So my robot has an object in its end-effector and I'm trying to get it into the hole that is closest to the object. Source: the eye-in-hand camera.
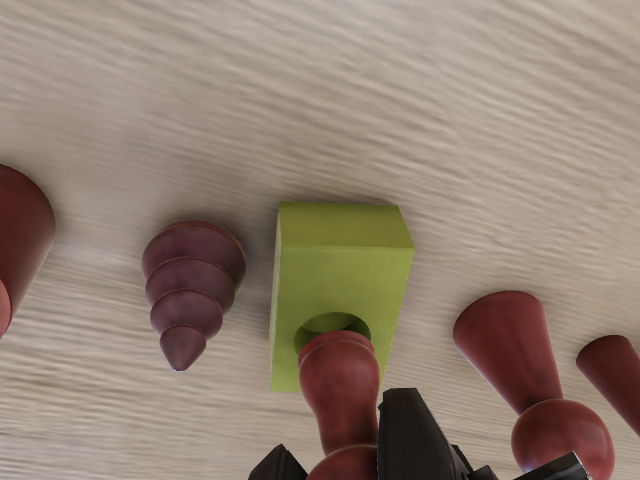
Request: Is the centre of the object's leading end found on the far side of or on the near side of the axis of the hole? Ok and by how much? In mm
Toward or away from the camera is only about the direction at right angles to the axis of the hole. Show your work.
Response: Leading end at (336, 357), hole at (332, 341)
Gap along the axis ≈ 11.5 mm
Pushed straight in, it lands at (331, 331)
Its miss has a component of 9.8 px to the near side
Scale that way ≈ 2.13 px/mm
Offset = 9.8 / 2.13 = 4.6 mm
=> Near side, 4.6 mm

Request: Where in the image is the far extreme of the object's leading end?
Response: (340, 383)

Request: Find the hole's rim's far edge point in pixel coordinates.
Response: (336, 367)

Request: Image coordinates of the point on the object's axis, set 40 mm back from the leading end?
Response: (356, 471)

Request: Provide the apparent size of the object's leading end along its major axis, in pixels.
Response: 77 px

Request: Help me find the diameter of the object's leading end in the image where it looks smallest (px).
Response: 55 px

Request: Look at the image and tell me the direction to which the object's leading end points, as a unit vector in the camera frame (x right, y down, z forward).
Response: [-0.10, -0.55, 0.83]

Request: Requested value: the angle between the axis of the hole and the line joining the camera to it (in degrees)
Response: 46°
